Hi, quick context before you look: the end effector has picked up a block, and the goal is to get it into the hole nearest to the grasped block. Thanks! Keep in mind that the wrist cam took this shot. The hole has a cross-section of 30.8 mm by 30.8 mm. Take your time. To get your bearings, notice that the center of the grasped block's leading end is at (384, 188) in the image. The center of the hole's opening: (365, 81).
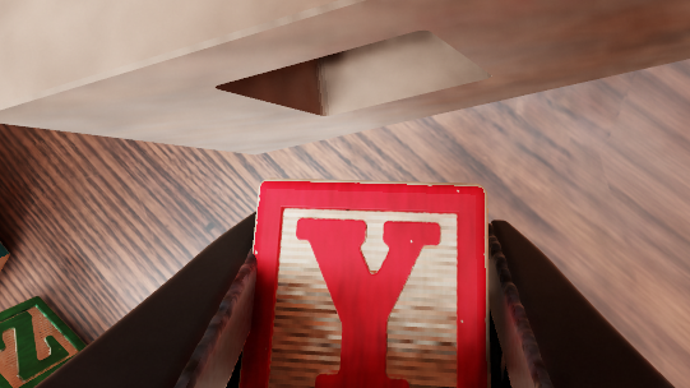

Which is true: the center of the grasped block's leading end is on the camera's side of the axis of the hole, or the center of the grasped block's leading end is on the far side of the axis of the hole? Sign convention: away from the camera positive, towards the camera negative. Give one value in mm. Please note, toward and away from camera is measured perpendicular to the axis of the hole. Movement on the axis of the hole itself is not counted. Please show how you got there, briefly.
Leading end at (384, 188), hole at (365, 81)
Gap along the axis ≈ 14.5 mm
Pushed straight in, it lands at (372, 94)
Its miss has a component of 13.4 px away from the camera
Scale that way ≈ 1.61 px/mm
Offset = 13.4 / 1.61 = 8.3 mm
Answer: 8.3
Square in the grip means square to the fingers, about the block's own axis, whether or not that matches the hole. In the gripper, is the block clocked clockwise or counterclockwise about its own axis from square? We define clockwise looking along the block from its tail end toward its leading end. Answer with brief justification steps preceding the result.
Across its leading end, its midline runs from (288, 185) to (485, 191)
Square in the fingers, that would run from (286, 184) to (484, 191)
So it's rolled about 6° counterclockwise
Answer: Counterclockwise
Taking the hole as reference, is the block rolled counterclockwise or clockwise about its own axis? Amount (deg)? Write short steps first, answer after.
Across its leading end, its midline runs from (288, 185) to (485, 191)
Matched to the hole, that would run from (299, 187) to (481, 188)
So it's rolled about 17° clockwise
Answer: Clockwise, 17 degrees
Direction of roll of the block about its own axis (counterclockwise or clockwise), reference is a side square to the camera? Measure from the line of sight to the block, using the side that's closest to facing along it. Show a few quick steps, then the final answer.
Across its leading end, its midline runs from (288, 185) to (485, 191)
Square to the camera, that would run from (285, 184) to (484, 192)
So it's rolled about 8° counterclockwise
Answer: Counterclockwise
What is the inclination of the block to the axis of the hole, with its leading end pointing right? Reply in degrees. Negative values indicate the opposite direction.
10
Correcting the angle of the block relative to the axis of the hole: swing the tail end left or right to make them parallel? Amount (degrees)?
Right, 10 degrees
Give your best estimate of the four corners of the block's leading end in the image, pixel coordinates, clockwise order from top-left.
(256, 176), (487, 182), (483, 197), (312, 192)
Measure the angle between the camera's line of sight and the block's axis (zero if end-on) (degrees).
86 degrees
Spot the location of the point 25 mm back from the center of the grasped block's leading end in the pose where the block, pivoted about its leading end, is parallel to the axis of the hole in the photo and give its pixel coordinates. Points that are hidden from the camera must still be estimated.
(409, 375)
